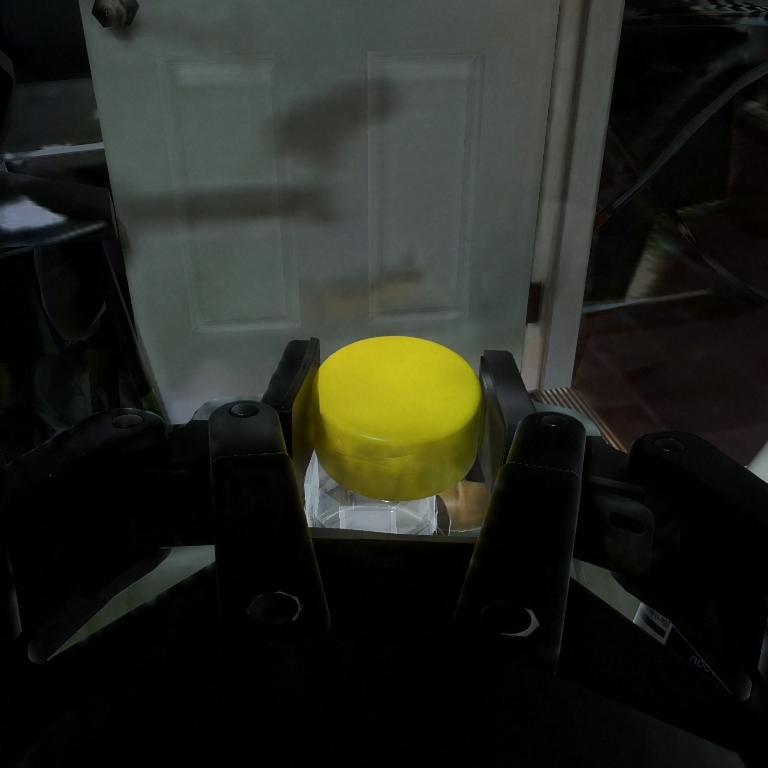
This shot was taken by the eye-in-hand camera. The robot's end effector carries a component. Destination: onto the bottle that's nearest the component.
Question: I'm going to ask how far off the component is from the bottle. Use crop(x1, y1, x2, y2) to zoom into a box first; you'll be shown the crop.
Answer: crop(260, 230, 620, 590)
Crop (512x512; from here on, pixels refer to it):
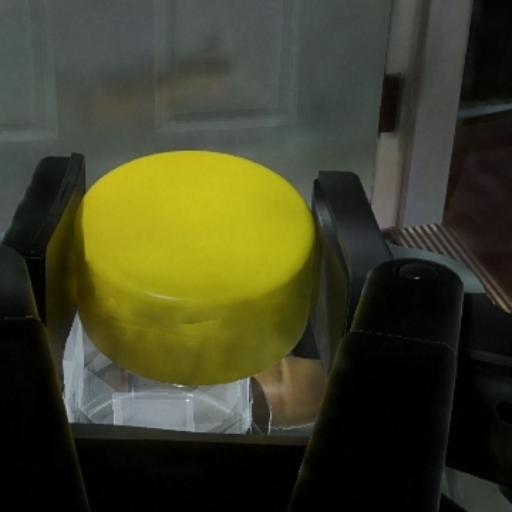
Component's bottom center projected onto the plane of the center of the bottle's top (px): (192, 324)
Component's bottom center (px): (193, 302)

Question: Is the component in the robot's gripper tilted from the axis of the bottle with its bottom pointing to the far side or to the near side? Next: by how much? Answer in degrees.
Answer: 6 degrees to the far side

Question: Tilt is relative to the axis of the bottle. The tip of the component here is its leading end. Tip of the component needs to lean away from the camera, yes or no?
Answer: No

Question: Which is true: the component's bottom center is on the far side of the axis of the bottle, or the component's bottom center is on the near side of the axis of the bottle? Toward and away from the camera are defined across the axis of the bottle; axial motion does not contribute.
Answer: Far side

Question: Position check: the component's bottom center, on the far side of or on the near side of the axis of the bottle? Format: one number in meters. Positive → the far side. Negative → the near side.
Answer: +0.0032
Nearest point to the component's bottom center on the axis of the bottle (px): (157, 315)
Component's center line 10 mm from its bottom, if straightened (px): (193, 247)
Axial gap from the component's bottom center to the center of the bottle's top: 0.0041 m
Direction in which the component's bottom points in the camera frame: [-0.01, 0.78, 0.63]
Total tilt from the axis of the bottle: 6 degrees
